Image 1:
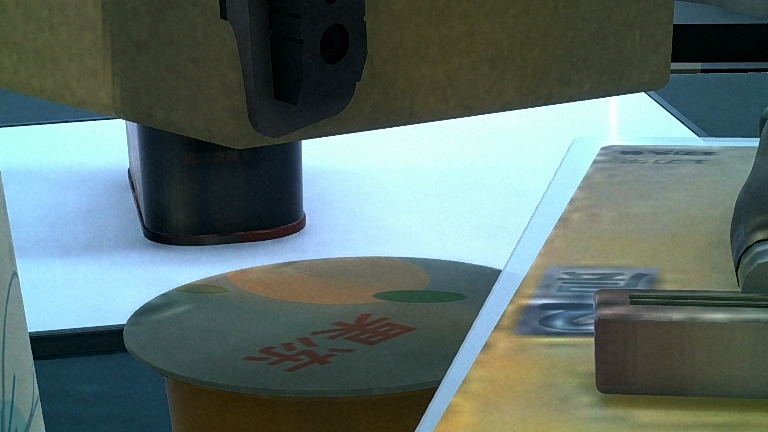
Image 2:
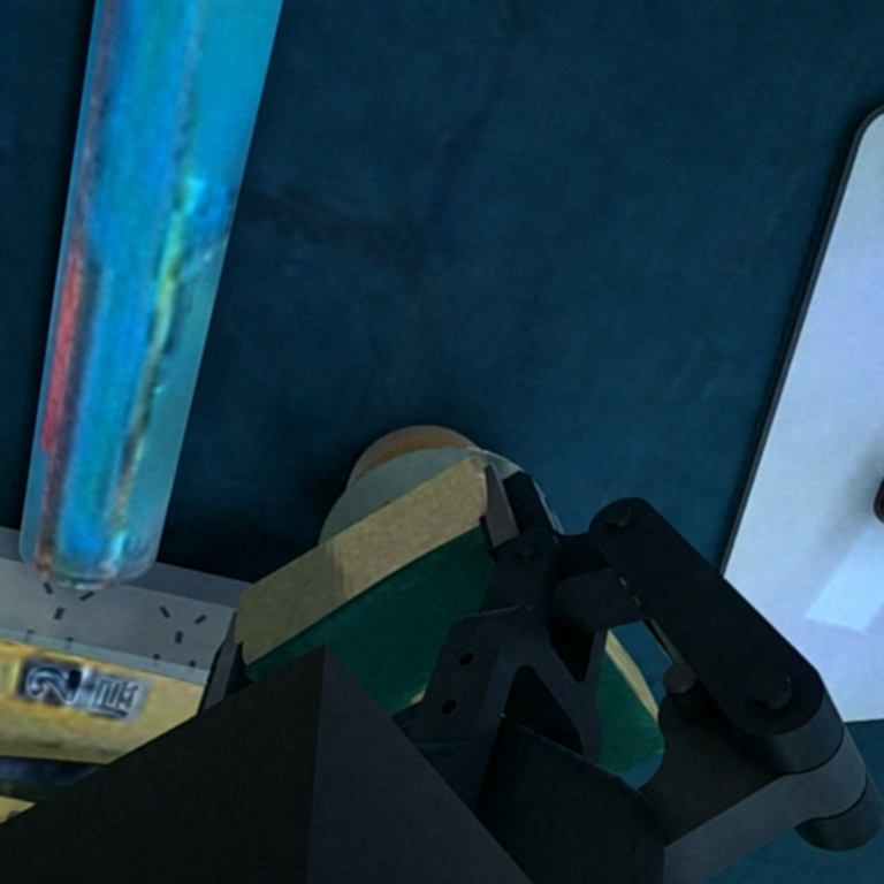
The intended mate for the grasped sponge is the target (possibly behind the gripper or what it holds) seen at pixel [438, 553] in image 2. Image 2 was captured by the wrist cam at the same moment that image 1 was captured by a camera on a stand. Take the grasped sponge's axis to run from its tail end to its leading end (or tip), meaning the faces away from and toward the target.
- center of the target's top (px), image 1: (346, 317)
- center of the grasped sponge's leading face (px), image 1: (324, 87)
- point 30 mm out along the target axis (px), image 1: (339, 160)
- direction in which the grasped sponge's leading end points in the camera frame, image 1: [-0.06, 0.97, 0.21]
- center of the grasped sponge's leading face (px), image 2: (462, 635)
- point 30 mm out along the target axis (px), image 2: (455, 610)
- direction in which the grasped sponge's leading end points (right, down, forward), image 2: [-0.20, -0.54, 0.82]
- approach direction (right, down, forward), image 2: [-0.18, -0.45, 0.87]
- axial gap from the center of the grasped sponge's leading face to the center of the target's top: 43.9 mm
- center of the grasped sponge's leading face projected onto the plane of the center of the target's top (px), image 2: (436, 548)
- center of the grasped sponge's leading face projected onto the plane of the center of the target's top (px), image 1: (335, 320)

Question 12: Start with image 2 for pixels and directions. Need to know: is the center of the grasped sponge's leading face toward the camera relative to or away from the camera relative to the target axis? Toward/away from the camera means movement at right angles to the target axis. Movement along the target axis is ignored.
toward

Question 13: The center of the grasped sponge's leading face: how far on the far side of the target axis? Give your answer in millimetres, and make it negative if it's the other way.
-2.3

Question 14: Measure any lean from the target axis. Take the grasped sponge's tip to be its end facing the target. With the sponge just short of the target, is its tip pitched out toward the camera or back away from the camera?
Out toward the camera

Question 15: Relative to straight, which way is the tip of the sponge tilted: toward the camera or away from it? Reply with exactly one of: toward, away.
toward

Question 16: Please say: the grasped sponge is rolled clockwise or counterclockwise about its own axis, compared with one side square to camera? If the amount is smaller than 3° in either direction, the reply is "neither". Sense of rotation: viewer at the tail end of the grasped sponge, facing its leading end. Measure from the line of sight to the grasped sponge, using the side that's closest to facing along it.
counterclockwise
